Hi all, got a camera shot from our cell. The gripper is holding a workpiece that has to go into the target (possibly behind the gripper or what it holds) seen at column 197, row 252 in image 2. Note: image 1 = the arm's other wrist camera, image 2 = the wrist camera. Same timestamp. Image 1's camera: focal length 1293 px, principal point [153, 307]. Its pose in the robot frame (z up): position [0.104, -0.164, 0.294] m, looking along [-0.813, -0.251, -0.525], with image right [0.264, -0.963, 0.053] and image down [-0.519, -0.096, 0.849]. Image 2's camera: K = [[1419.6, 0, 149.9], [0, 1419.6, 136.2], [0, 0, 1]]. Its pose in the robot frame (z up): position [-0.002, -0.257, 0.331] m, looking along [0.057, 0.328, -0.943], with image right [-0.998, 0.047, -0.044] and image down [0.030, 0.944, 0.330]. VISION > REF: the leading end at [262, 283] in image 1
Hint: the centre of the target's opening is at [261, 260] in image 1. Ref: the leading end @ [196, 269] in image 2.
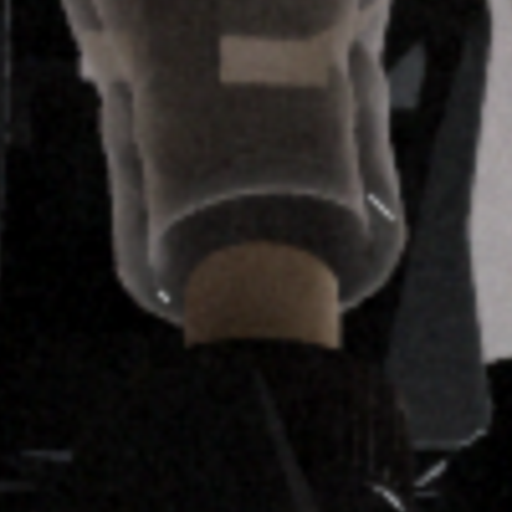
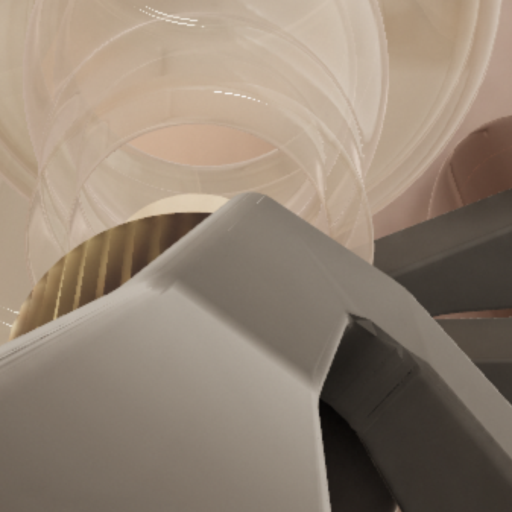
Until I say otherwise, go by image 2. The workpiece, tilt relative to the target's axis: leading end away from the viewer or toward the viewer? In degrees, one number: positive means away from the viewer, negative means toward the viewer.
-7
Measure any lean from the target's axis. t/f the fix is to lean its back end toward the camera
true
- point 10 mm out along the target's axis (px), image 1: [270, 343]
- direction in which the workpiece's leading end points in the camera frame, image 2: [0.04, -0.44, 0.90]
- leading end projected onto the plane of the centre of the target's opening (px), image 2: [196, 255]
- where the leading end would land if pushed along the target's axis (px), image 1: [259, 259]
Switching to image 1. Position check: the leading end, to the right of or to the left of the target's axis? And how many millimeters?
0 mm
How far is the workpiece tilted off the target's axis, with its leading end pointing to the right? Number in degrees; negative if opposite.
6
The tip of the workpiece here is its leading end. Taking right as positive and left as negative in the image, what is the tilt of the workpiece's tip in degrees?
6°
